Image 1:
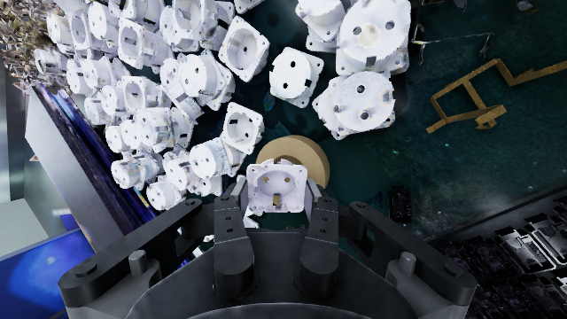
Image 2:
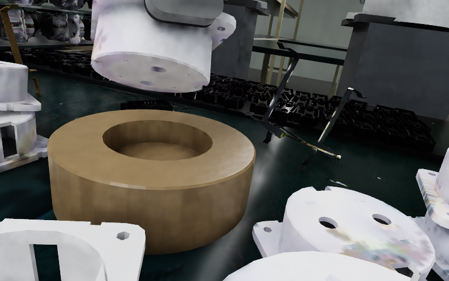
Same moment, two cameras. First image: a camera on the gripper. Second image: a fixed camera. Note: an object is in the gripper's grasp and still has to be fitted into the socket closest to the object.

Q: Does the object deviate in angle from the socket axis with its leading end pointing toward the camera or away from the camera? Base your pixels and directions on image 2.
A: toward

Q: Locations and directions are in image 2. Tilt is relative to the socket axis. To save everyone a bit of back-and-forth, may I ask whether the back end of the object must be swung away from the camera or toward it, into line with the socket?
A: Toward

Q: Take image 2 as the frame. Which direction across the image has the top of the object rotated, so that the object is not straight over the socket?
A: Right

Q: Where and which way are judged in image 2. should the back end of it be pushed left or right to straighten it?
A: left

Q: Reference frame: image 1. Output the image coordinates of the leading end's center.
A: (276, 178)

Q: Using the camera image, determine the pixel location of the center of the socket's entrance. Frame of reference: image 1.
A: (287, 175)

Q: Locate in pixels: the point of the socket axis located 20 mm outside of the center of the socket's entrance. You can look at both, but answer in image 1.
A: (278, 181)

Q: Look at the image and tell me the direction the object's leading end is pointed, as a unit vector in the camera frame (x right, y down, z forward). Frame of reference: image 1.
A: [-0.03, -0.41, 0.91]

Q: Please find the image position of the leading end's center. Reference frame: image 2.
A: (152, 77)

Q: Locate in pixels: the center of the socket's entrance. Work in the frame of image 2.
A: (159, 137)

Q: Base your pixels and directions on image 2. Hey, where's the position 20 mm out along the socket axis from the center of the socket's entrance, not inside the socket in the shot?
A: (162, 87)

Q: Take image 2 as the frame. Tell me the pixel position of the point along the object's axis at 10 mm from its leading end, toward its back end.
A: (155, 50)

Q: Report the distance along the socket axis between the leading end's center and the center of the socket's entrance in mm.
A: 23.7 mm

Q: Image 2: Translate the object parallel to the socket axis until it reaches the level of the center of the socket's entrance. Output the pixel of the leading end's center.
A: (149, 137)

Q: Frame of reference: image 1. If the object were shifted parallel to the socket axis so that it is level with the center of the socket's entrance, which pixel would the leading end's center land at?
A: (287, 171)

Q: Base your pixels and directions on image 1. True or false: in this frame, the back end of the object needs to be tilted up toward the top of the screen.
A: True

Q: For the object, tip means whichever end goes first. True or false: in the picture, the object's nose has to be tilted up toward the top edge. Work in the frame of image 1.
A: False
